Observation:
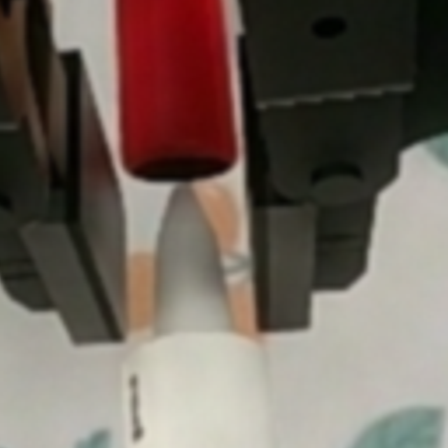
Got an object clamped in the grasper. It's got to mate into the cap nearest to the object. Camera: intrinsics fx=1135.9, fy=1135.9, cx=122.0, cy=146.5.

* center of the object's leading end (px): [182, 190]
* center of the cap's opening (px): [180, 169]
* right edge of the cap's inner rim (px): [231, 166]
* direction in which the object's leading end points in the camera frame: [-0.03, -0.79, 0.61]
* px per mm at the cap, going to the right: 7.3
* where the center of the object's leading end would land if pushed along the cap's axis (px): [181, 168]
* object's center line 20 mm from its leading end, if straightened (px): [193, 338]
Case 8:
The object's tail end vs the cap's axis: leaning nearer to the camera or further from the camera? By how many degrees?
nearer, 21 degrees
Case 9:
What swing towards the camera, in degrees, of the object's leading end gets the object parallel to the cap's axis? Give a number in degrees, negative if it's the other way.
21
